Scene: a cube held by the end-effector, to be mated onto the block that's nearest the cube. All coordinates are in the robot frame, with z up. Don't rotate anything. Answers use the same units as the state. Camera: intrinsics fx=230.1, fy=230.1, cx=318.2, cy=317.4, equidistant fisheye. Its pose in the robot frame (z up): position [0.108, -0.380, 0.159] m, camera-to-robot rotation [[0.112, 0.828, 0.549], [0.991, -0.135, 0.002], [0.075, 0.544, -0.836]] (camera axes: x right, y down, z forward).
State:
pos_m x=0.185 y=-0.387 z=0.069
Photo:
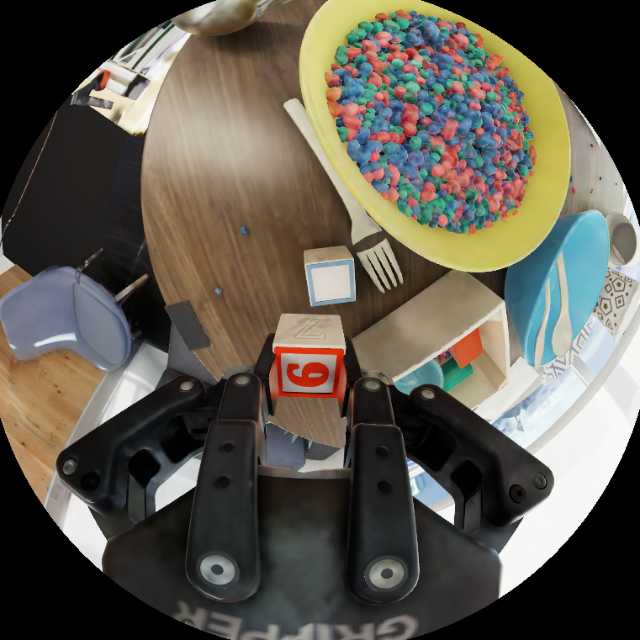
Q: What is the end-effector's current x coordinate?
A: 0.185
